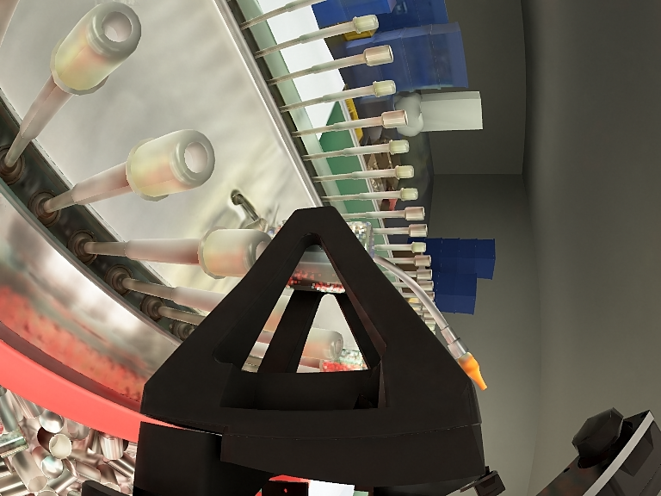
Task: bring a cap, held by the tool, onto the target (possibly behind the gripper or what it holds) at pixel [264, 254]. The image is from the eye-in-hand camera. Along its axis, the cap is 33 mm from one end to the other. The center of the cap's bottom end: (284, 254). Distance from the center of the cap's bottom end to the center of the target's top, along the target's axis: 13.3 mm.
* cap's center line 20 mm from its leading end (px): (336, 256)
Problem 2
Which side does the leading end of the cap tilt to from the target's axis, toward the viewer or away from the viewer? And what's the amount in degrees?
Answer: 13 degrees toward
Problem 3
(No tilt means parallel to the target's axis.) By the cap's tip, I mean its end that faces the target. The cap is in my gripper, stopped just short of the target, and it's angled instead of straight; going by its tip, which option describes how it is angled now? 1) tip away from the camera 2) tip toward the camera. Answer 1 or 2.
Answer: 2
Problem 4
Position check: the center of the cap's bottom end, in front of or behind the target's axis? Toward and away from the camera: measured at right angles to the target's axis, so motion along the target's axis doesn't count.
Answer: in front
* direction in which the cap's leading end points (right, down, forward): [-0.98, -0.04, 0.20]
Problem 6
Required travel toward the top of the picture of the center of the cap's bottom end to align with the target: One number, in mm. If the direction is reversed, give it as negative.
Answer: -0.4
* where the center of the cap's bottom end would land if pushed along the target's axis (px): (256, 253)
